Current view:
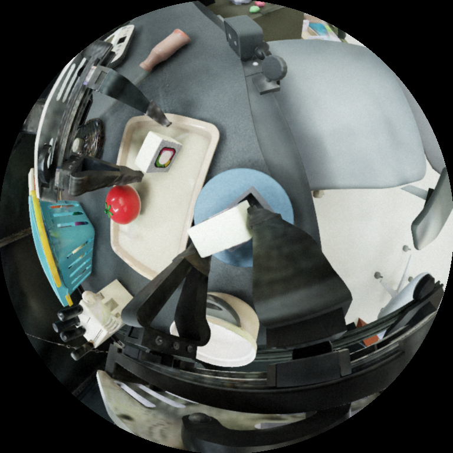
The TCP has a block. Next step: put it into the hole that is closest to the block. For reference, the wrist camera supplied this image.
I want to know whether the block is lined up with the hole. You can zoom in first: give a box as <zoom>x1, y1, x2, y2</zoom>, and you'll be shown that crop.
<zoom>160, 140, 280, 260</zoom>
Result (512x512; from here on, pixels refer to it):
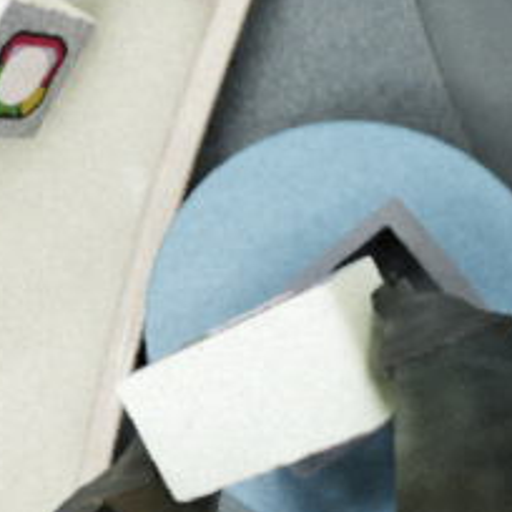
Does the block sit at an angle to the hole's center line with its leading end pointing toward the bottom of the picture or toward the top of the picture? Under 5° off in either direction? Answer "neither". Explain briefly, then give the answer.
Leading end at (308,346)
30 mm back along its center line: (251,395)
If it were straight, that would be at (260,395)
The difference has a component of 1.1 px toward the bottom of the picture
At about 6.61 px/mm, that's 1.1 / 6.61 = 0.2 mm
Its tail end leans asin(0.2 / 30) = 0° that way
Answer: neither
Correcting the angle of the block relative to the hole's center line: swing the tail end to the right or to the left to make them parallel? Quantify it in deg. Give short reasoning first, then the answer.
Leading end at (308,346)
30 mm back along its center line: (251,395)
If it were straight, that would be at (260,395)
The difference has a component of 8.9 px to the left
At about 6.67 px/mm, that's 8.9 / 6.67 = 1.3 mm
Its tail end leans asin(1.3 / 30) = 2° that way, so its leading end points to the right
Answer: right, 2°
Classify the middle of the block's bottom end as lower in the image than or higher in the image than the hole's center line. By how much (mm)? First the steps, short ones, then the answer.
Leading end at (308,346), hole at (345,347)
Gap along the axis ≈ 6.4 mm
Pushed straight in, it lands at (315,338)
Its miss has a component of 7.0 px toward the top of the picture
Scale that way ≈ 5.02 px/mm
Offset = 7.0 / 5.02 = 1.4 mm
Answer: higher, 1.4 mm
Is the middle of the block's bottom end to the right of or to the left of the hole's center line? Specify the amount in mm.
left, 5.9 mm
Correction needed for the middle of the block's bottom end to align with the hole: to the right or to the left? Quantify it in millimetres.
right, 5.9 mm
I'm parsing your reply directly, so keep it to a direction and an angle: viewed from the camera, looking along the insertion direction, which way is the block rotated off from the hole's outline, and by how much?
clockwise 15°
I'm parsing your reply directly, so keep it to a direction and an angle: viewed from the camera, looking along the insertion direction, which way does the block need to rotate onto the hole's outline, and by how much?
counterclockwise 15°
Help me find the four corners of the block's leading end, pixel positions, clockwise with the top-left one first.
(204,332), (369,253), (420,361), (253,429)
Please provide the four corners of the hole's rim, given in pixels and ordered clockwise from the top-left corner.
(223,360), (384,220), (477,334), (309,461)
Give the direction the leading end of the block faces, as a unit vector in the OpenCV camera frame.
[0.30, -0.27, 0.91]
